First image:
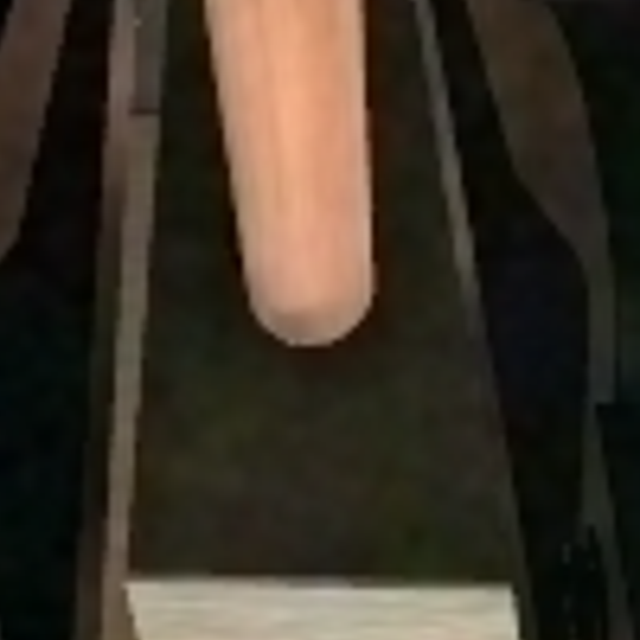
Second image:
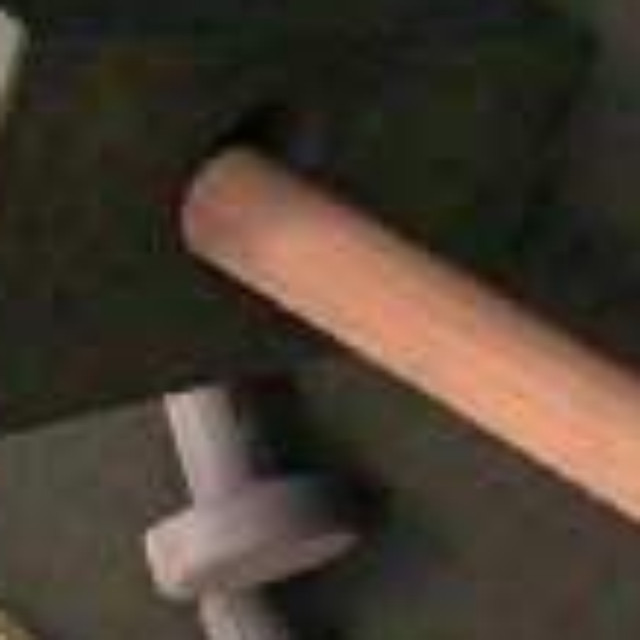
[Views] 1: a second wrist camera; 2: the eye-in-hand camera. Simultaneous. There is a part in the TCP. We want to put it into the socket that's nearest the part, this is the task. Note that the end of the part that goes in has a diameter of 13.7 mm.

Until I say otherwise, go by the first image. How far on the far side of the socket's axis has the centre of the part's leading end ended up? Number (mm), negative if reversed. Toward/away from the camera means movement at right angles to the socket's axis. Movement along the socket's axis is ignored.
-8.5
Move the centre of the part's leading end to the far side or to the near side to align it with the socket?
far side
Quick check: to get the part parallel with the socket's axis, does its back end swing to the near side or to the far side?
near side
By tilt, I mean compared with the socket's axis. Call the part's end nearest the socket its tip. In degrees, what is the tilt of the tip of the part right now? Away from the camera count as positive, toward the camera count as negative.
-6.4°
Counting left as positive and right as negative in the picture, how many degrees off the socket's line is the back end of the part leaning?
4.4°
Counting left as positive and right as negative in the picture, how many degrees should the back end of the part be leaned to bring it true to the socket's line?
-4.4°
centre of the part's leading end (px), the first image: [310, 289]
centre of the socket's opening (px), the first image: [298, 221]
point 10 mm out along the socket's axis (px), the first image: [300, 189]
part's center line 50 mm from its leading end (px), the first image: [287, 49]
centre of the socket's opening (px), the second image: [259, 163]
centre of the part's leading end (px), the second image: [218, 193]
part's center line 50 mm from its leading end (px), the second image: [591, 414]
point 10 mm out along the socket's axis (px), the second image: [320, 209]
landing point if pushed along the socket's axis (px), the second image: [200, 179]
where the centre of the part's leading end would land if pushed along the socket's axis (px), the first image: [310, 298]
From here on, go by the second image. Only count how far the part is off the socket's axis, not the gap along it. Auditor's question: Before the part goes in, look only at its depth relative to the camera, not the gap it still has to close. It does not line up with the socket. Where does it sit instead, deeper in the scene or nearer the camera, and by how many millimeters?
Nearer the camera, 6.7 mm
